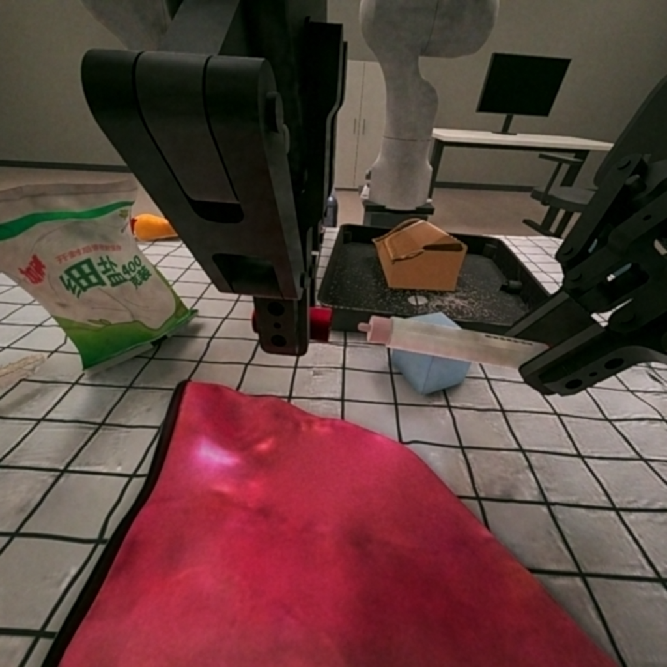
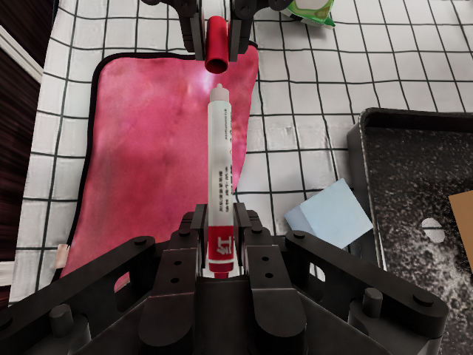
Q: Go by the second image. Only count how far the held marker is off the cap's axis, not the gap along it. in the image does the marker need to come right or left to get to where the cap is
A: left
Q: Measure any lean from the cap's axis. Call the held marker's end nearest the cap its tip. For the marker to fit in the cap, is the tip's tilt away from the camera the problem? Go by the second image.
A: No
